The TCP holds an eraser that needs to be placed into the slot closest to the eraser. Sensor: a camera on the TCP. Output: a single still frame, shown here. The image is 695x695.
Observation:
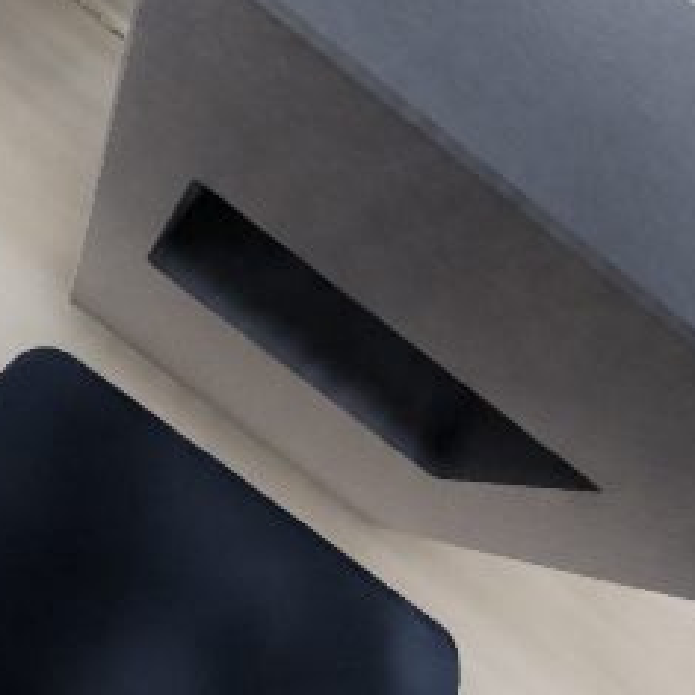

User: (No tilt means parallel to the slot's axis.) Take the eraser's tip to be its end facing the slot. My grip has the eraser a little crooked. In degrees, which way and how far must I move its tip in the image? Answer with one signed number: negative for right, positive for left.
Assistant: 2°

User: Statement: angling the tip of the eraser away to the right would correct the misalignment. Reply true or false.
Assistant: false

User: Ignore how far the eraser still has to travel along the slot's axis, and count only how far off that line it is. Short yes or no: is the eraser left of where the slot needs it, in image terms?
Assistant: Yes

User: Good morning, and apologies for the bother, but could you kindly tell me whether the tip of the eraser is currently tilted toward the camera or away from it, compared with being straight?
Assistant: Toward

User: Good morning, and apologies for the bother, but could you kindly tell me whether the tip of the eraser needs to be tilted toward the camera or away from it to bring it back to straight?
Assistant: Away

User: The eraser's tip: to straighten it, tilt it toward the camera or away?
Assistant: Away, by 8°.
